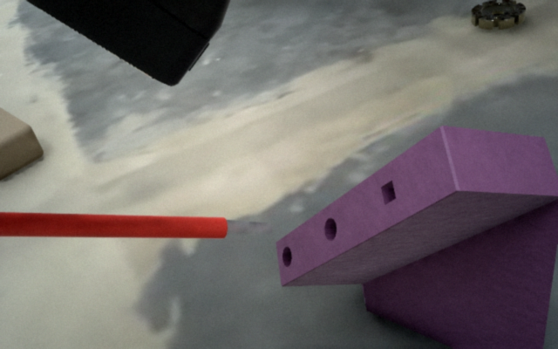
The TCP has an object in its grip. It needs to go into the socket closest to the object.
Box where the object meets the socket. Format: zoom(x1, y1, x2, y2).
zoom(150, 90, 390, 330)
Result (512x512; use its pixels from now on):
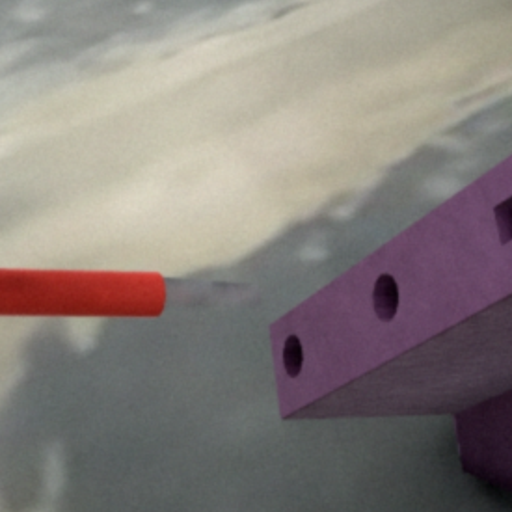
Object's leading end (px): [256, 296]
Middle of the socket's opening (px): [385, 297]
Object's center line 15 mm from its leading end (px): [151, 294]
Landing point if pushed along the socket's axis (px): [391, 298]
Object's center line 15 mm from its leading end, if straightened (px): [152, 294]
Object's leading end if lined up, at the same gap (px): [251, 295]
